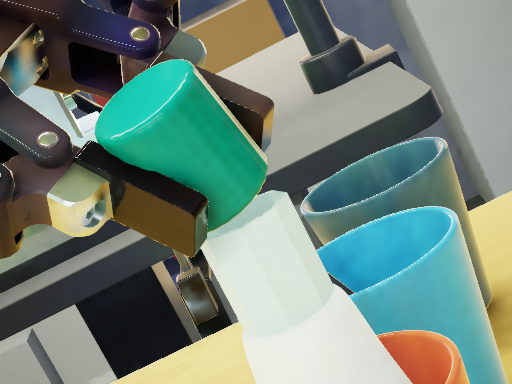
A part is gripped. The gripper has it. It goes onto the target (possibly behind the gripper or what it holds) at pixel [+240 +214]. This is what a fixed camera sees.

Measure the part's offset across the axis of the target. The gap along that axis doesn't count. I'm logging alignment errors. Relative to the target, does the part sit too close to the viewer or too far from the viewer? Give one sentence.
It sits too far from the viewer.
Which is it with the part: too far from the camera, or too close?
Too far from the camera, 2.1 mm.
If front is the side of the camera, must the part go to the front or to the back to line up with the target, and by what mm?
To the front, 2.1 mm.
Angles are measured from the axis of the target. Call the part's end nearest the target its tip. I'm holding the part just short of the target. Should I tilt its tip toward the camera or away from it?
Toward the camera.
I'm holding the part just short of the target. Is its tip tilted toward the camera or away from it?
Away from the camera.
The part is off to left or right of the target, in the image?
Left
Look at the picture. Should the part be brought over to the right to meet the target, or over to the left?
right
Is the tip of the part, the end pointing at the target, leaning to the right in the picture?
Yes
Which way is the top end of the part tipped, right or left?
It's tipped left.
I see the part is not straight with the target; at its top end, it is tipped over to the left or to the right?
It is tipped to the left.
